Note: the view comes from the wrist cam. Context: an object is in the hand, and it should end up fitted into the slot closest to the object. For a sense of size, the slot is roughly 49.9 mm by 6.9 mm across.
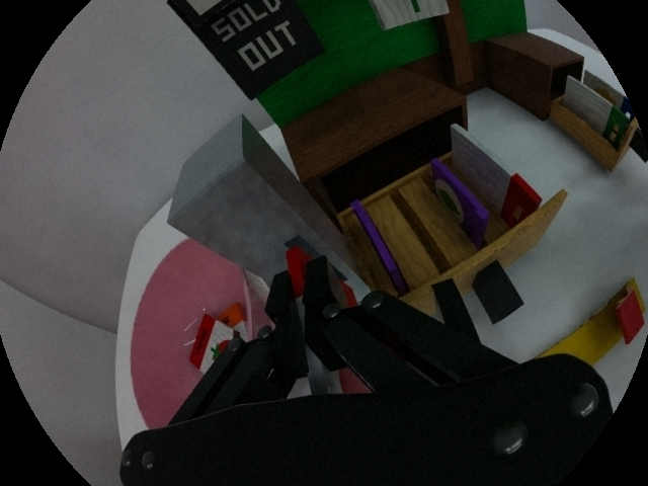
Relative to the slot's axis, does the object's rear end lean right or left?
left

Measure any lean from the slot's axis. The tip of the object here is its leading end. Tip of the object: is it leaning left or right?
Right.

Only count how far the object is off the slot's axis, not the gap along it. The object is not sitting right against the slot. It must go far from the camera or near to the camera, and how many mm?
Far from the camera, by 1.6 mm.

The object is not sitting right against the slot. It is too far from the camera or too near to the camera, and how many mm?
Too near to the camera, by 1.6 mm.

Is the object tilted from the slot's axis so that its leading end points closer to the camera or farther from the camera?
farther

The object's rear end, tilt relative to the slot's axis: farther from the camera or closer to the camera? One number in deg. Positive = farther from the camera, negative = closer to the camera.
-2

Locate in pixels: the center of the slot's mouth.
[322, 265]

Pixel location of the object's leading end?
[325, 273]

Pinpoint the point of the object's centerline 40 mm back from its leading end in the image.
[350, 367]

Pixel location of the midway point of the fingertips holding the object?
[310, 280]

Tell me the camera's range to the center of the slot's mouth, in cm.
10.2 cm

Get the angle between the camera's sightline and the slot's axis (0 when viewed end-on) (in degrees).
59°

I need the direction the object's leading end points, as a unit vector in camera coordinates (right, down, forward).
[-0.22, -0.75, 0.62]

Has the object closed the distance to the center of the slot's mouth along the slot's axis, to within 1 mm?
no

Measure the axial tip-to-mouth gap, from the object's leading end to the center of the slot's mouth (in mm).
5.4 mm

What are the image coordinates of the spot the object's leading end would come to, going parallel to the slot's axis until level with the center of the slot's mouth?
[321, 263]

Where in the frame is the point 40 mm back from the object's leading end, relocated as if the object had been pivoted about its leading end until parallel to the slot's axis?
[358, 365]
